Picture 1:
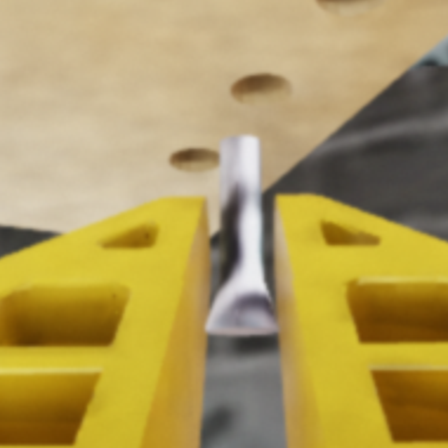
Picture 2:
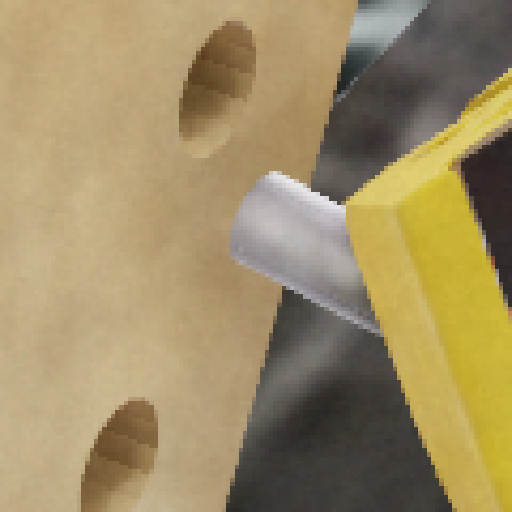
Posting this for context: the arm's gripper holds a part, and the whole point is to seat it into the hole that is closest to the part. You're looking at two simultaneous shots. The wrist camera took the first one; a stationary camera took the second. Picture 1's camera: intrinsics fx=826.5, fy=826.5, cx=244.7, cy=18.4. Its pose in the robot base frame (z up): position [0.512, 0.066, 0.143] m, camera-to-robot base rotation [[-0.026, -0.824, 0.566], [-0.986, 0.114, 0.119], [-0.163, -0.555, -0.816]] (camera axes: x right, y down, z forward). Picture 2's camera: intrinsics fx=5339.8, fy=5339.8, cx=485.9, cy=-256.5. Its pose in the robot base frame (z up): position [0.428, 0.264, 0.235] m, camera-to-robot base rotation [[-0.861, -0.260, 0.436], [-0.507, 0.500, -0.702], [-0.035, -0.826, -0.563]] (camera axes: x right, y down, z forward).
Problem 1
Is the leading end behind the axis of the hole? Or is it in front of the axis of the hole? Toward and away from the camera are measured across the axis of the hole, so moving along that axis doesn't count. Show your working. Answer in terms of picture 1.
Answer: Picture 1: leading end at (239, 142), hole at (261, 90)
Picture 2: leading end at (255, 216), hole at (217, 89)
Let g be the gap along the axis, d the offset away from picture 1's camera, and s the offset to the right in picture 1
s ≈ -2.9 mm
In picture 1 it looks 6.3 mm out along the axis: 0.87 g + 0.49 d + 0.01 s = 6.3
In picture 2 it looks 5.8 mm across the axis (down is positive): 0.81 d - 0.58 s = 5.8
Solving: g = 4.4 mm, d = 5.1 mm
Final answer: behind
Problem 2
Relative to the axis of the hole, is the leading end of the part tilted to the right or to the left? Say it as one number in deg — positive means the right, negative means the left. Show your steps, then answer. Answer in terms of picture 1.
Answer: Leading end at (239, 142)
20 mm back along its center line: (241, 312)
If it were straight, that would be at (244, 307)
The difference has a component of 3.1 px to the left
At about 8.98 px/mm, that's 3.1 / 8.98 = 0.3 mm
Its rear end leans asin(0.3 / 20) = 1° that way, so its leading end points to the right
Final answer: +1
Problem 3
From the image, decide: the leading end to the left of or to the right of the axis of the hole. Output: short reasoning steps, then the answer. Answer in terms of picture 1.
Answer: Leading end at (239, 142), hole at (261, 90)
Gap along the axis ≈ 4.4 mm
Pushed straight in, it lands at (239, 110)
Its miss has a component of 23.3 px to the left
Scale that way ≈ 8.06 px/mm
Offset = 23.3 / 8.06 = 2.9 mm
Final answer: left
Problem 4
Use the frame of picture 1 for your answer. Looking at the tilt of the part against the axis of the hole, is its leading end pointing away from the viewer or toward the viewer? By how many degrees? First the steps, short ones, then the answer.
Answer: Leading end at (239, 142)
20 mm back along its center line: (241, 312)
If it were straight, that would be at (244, 307)
The difference has a component of 6.9 px away from the viewer
At about 2.48 px/mm, that's 6.9 / 2.48 = 2.8 mm
Its rear end leans asin(2.8 / 20) = 8° that way, so its leading end points toward the viewer
Final answer: 8° toward
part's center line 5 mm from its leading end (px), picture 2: (331, 255)
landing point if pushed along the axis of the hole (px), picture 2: (187, 192)
